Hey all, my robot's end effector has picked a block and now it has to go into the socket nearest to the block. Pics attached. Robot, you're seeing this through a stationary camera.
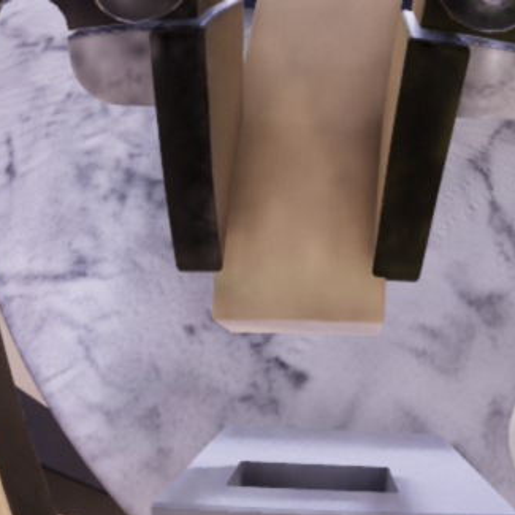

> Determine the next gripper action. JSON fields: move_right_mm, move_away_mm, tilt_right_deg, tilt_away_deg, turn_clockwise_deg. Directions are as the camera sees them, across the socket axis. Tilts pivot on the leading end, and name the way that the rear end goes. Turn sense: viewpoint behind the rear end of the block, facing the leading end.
{"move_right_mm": 3.2, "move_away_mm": -1.2, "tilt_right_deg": 1, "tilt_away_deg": -9, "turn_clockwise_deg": -2}
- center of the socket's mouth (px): (313, 475)
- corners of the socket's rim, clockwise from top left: (240, 460), (388, 467), (399, 492), (225, 485)
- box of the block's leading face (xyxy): [210, 318, 384, 336]
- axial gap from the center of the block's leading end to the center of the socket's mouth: 23.4 mm
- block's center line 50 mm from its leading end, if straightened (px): (330, 37)
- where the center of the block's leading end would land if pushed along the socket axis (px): (293, 473)
